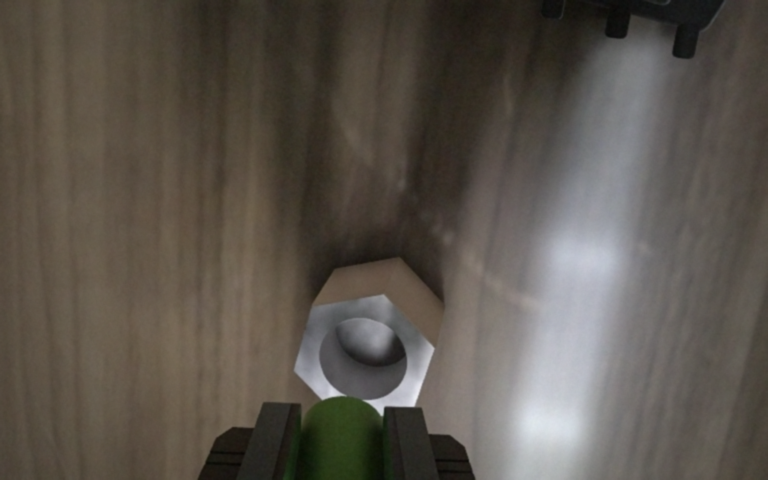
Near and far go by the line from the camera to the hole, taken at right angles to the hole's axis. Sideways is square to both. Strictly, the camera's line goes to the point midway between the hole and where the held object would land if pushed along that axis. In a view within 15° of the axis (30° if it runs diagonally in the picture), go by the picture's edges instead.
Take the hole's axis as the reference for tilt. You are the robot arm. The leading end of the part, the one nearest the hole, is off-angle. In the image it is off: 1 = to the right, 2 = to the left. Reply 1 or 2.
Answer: 2

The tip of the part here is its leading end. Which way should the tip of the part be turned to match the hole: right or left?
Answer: Right

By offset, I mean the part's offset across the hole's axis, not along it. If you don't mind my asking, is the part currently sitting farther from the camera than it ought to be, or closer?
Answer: farther

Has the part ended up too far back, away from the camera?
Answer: Yes

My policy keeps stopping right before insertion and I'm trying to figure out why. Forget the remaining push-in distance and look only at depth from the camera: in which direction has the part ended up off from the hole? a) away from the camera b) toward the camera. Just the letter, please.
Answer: a

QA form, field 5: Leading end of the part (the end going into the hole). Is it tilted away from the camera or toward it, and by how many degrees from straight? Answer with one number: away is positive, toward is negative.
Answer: -4°
